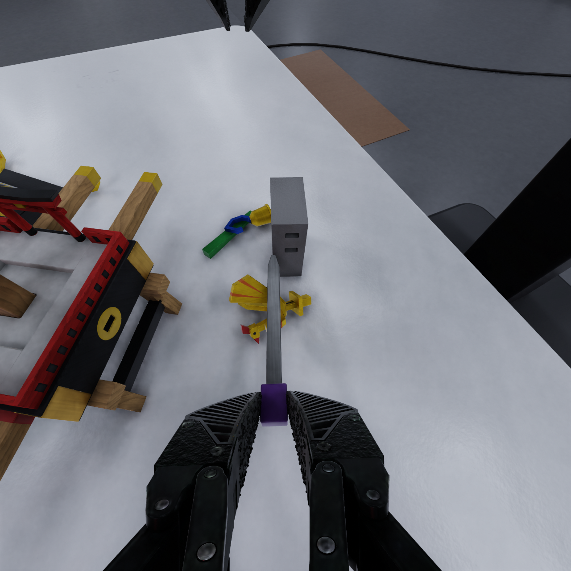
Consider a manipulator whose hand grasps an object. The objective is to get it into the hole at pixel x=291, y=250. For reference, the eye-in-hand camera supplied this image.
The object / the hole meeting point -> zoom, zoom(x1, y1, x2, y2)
zoom(210, 220, 310, 320)
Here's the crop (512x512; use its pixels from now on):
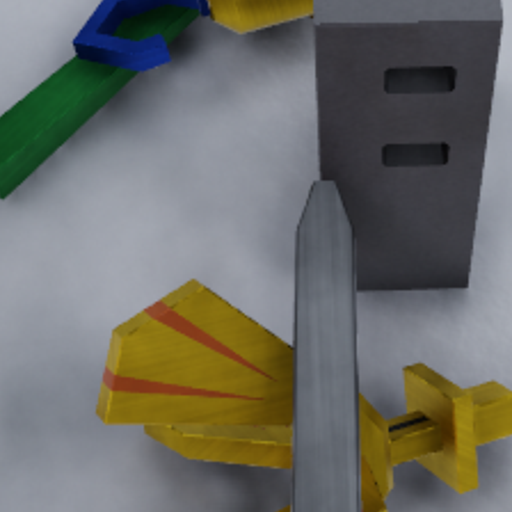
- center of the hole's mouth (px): (415, 154)
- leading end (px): (325, 188)
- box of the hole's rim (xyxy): [381, 142, 449, 167]
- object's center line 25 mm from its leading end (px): (325, 298)
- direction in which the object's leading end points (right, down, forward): [-0.03, -0.78, 0.63]
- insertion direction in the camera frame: [-0.05, -0.87, 0.50]
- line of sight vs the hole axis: 53 degrees
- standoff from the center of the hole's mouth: 1.2 mm
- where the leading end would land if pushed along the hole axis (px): (325, 182)
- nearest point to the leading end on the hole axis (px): (415, 160)
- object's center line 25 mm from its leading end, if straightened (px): (329, 312)
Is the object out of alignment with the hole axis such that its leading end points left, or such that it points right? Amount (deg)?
right, 1 degree
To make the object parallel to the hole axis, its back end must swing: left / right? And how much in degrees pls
right, 1 degree
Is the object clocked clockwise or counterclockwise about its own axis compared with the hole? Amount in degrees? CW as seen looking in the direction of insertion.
counterclockwise, 2 degrees
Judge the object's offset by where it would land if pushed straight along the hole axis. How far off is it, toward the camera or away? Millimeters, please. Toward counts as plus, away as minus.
-6.5 mm
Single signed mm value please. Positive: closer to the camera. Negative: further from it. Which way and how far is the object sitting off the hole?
-6.5
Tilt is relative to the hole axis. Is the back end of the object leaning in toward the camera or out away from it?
toward
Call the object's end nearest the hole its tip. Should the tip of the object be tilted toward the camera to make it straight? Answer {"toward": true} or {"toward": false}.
{"toward": true}
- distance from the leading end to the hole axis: 17.0 mm
